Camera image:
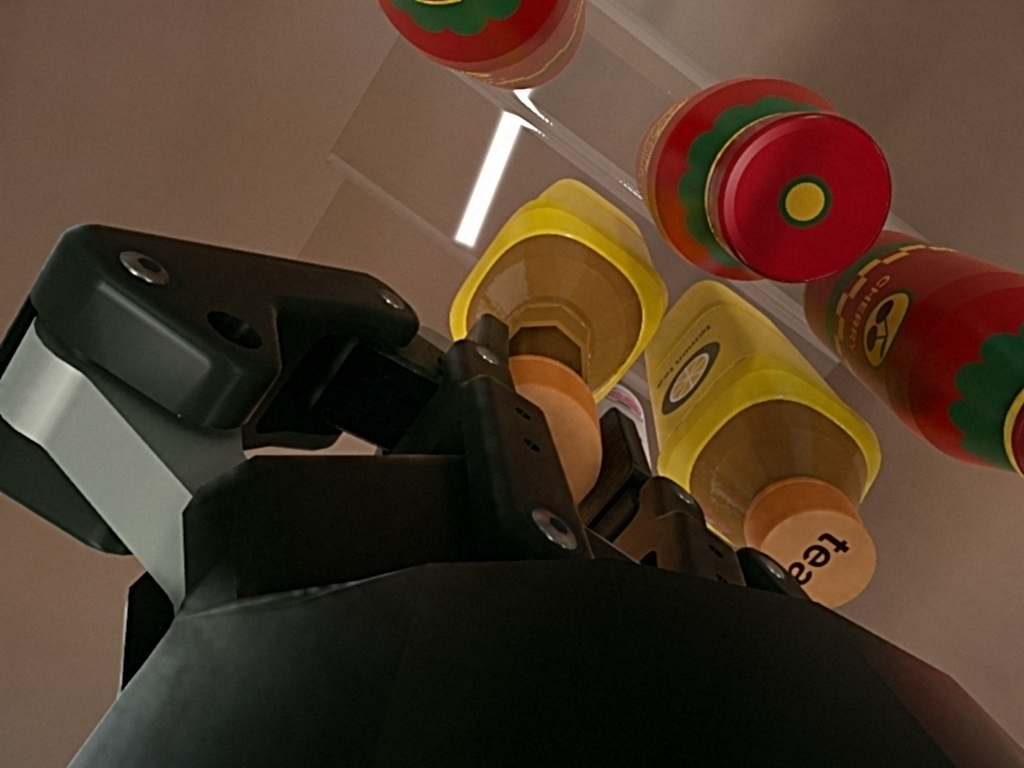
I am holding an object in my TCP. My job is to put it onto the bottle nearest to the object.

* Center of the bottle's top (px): (540, 365)
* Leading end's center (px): (528, 420)
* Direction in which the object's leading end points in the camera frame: [0.04, -0.31, 0.95]
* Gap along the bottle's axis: 31 mm

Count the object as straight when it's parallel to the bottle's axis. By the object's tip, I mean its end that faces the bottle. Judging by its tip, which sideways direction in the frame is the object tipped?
Left

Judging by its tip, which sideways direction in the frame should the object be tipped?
Right

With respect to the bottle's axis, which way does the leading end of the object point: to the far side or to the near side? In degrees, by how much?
1 deg to the far side

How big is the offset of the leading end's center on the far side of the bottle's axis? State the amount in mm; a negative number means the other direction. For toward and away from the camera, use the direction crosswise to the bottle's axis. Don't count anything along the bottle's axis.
4
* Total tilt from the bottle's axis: 4 deg
